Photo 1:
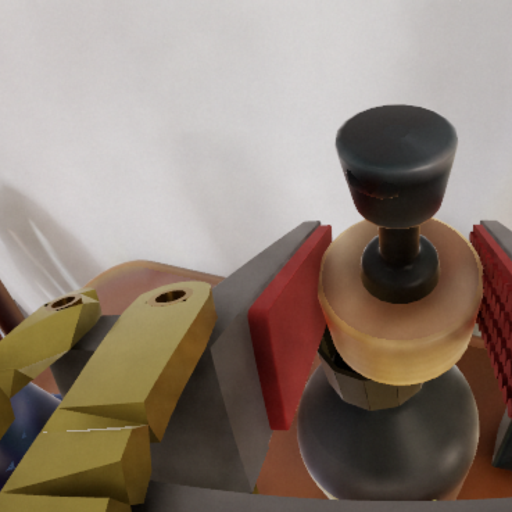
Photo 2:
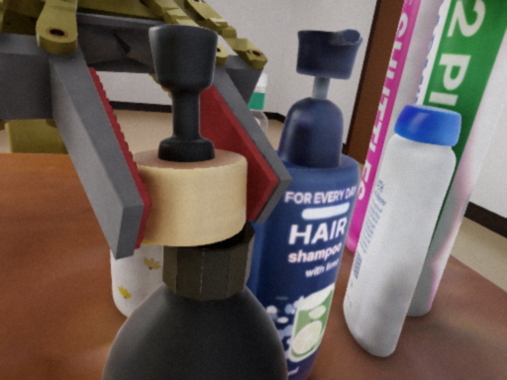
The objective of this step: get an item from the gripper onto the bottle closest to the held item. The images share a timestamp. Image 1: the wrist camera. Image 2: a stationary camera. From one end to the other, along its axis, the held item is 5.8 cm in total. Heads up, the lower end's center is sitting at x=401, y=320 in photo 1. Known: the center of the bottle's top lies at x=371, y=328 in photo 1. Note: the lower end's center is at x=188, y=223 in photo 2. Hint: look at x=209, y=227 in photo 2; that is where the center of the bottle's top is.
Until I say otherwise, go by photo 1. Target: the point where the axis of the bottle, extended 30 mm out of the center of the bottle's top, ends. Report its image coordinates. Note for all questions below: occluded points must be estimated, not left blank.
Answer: x=359, y=248

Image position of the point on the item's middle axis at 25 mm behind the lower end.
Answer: x=399, y=261

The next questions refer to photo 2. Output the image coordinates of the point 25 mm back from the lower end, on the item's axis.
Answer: x=186, y=147

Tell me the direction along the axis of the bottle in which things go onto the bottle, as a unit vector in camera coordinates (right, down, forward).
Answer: [-0.11, 0.93, 0.36]

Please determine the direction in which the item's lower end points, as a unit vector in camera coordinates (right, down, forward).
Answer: [-0.03, 0.96, 0.28]

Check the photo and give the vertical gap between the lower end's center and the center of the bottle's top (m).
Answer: 0.0034

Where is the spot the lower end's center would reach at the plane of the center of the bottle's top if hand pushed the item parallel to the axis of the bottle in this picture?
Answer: x=188, y=232

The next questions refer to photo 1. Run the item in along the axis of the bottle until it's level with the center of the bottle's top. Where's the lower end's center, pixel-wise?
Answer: x=401, y=328

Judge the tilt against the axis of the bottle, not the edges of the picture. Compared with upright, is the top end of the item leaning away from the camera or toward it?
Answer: toward

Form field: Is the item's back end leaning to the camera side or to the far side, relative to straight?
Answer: The back end leans 7° to the camera side.

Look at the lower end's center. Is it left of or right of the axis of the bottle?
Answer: right

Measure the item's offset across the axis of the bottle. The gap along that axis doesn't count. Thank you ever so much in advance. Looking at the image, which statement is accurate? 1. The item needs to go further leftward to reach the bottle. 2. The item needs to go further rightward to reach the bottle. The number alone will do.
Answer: 1

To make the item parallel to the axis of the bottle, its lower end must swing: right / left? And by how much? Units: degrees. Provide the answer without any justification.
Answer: 0 degrees

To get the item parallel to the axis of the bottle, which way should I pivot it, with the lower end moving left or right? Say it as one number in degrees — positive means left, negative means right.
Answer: 0
